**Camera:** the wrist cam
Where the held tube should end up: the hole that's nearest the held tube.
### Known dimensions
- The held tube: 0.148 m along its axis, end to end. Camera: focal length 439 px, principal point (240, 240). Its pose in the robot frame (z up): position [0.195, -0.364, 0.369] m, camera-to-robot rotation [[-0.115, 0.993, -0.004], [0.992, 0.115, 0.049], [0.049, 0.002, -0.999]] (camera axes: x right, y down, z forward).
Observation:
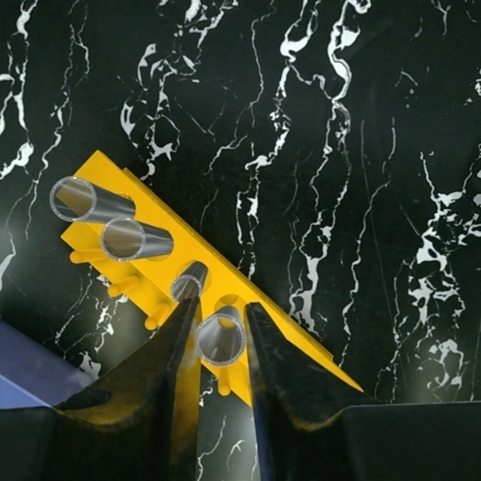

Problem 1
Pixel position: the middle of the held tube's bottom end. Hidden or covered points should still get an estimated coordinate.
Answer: (228, 317)
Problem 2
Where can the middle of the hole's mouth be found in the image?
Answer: (231, 311)
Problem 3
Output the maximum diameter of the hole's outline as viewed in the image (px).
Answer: 35 px
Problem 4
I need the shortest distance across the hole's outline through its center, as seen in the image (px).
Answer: 34 px
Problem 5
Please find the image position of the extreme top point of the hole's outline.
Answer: (231, 294)
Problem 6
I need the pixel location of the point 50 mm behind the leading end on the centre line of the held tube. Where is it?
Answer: (226, 321)
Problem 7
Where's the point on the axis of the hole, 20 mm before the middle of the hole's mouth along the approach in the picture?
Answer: (232, 317)
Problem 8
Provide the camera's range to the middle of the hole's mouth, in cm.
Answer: 28.1 cm
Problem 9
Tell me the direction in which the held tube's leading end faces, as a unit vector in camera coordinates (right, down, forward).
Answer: [-0.01, 0.13, 0.99]
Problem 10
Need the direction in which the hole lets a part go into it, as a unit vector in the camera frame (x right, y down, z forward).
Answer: [-0.05, 0.00, 1.00]
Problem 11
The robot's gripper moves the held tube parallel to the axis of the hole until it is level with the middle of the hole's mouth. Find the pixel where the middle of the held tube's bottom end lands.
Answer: (228, 316)
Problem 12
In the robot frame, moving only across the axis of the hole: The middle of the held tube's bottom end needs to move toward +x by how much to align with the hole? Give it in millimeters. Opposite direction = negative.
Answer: -3.3
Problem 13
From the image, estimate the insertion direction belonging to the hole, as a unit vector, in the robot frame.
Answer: [0.00, 0.00, -1.00]
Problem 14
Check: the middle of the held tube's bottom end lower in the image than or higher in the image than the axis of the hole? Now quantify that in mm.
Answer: Lower, 3.1 mm
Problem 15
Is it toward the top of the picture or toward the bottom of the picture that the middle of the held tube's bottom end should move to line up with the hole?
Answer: Up
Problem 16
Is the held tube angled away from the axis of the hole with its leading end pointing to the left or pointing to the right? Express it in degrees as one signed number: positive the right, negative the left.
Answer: 2
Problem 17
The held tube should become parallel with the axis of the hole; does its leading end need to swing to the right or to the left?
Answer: Left
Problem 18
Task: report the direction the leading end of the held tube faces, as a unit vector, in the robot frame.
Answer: [0.12, 0.05, -0.99]
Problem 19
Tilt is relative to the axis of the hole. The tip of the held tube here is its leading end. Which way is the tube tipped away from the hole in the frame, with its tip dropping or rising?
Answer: dropping
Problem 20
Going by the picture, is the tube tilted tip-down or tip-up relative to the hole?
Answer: tip-down
